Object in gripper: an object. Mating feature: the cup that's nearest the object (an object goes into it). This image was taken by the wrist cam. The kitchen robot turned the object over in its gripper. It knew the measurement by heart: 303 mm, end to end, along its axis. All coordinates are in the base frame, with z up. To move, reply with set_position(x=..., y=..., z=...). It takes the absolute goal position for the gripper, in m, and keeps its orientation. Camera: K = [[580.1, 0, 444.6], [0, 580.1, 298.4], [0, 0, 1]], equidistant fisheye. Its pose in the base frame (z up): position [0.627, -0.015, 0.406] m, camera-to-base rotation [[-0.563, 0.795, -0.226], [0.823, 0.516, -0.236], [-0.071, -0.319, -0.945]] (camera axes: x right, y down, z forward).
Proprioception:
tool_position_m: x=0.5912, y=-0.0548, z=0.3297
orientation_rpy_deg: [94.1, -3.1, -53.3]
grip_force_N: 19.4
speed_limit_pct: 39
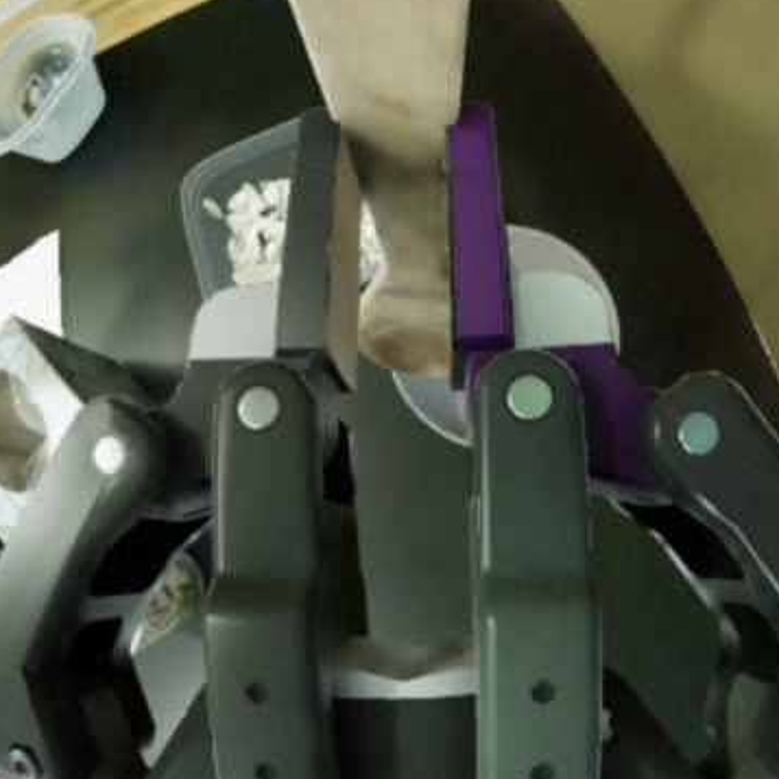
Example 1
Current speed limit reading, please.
39%
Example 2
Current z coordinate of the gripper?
0.3297
